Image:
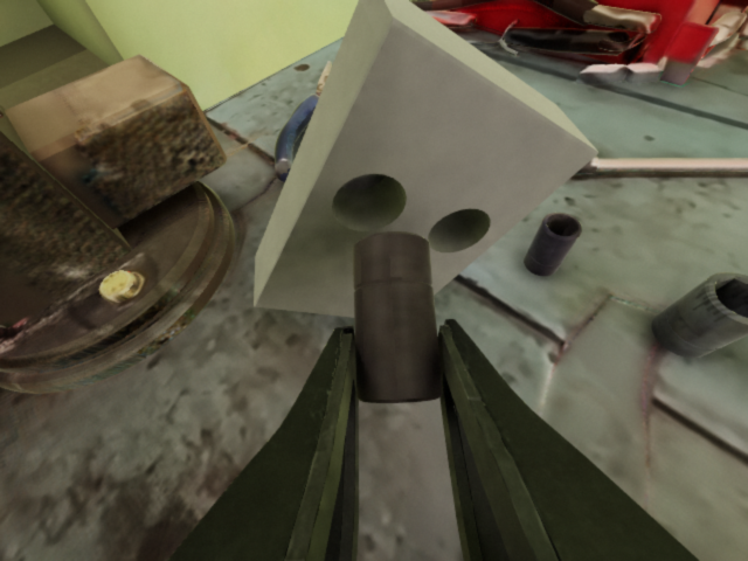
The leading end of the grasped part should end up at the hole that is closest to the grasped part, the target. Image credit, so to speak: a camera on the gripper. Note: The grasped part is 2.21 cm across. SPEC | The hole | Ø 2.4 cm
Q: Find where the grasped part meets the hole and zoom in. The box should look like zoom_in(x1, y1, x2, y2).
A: zoom_in(280, 90, 630, 440)
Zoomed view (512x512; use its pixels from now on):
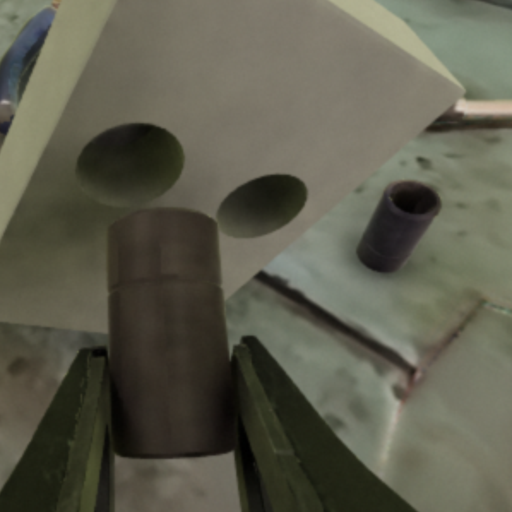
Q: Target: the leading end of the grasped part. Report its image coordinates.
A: (161, 226)
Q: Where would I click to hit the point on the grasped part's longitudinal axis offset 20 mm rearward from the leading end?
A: (167, 326)
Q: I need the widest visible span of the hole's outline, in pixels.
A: 111
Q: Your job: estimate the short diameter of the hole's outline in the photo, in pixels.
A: 82
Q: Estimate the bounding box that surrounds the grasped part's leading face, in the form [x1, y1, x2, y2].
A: [105, 204, 217, 244]
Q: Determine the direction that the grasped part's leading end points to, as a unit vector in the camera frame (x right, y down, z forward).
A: [-0.04, -0.97, 0.25]
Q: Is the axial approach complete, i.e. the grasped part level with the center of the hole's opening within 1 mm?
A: no
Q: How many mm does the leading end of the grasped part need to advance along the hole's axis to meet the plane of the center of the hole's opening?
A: 18 mm
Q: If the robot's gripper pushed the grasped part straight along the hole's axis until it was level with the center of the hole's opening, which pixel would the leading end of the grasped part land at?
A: (145, 165)
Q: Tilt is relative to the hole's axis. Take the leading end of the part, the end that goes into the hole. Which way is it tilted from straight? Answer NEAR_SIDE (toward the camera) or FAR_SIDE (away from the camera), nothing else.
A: NEAR_SIDE
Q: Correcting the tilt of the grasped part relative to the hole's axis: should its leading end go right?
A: no
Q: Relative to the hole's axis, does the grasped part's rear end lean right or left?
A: left
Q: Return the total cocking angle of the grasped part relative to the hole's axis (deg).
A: 21
